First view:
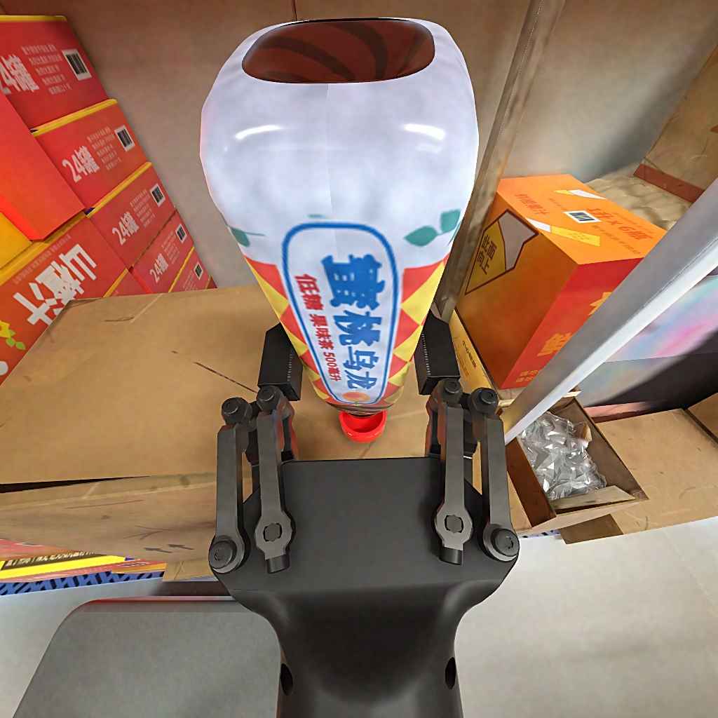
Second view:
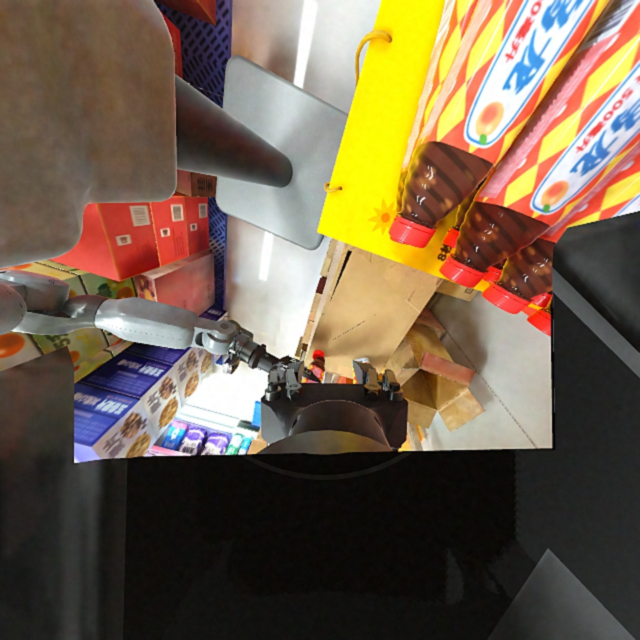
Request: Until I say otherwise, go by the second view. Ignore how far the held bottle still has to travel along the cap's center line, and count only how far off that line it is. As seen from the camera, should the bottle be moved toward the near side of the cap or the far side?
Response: near
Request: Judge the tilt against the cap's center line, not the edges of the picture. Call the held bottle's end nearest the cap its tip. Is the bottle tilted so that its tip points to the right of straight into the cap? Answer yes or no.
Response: yes
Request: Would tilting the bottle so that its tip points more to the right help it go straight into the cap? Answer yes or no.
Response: no
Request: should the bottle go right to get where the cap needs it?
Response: no
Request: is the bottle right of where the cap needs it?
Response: yes
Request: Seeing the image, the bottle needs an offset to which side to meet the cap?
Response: The left
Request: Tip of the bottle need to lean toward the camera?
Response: Yes
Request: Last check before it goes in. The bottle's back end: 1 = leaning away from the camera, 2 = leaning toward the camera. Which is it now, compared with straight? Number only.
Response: 2
